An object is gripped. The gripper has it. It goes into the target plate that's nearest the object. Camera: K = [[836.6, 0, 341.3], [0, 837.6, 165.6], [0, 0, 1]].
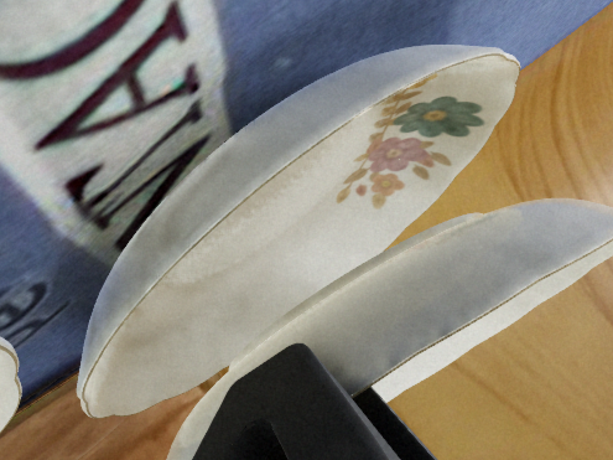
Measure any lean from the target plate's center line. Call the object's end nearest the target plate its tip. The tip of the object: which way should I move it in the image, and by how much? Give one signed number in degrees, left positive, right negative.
8°
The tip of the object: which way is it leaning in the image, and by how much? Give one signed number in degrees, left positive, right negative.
-8°
